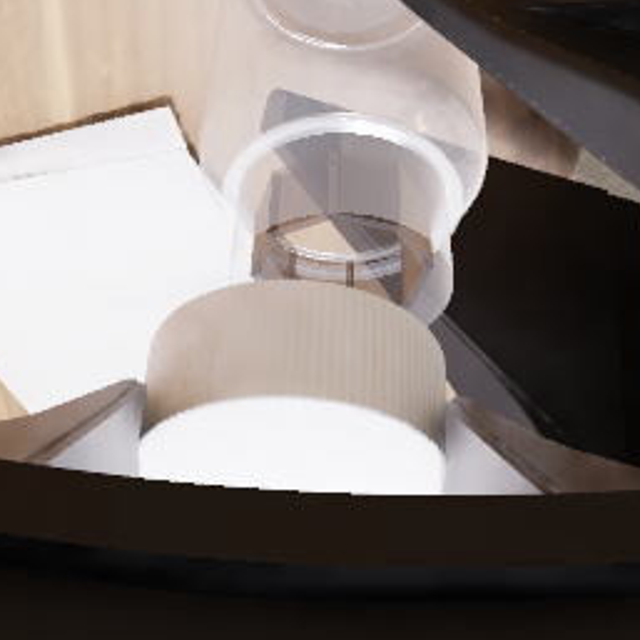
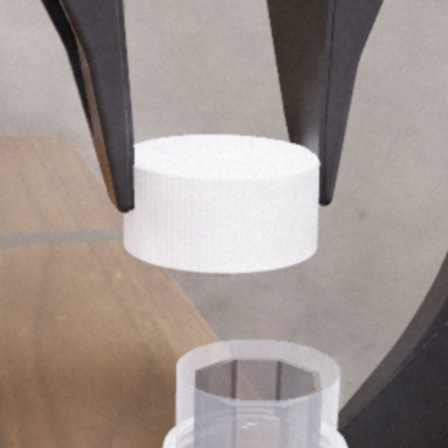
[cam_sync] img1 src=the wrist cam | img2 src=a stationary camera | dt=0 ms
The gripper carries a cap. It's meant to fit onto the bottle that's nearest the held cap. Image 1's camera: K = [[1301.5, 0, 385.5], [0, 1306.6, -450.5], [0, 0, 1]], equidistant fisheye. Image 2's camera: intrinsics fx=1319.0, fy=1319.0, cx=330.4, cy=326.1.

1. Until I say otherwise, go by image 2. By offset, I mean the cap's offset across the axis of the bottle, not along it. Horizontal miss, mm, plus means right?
-7.6 mm

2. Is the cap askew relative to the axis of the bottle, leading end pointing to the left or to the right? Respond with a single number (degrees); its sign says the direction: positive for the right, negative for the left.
0

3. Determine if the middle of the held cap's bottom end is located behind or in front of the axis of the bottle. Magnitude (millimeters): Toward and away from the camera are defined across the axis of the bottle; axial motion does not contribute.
7.3 mm behind
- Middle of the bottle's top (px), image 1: [340, 272]
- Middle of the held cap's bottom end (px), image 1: [296, 369]
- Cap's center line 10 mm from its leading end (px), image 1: [293, 432]
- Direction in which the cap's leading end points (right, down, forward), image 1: [-0.01, -0.29, 0.96]
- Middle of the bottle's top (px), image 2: [257, 380]
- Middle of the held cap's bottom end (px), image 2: [220, 244]
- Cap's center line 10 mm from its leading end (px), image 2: [221, 194]
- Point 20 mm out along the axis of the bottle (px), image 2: [260, 283]
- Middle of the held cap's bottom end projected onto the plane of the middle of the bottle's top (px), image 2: [219, 365]
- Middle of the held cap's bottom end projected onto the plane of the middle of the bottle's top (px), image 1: [304, 230]
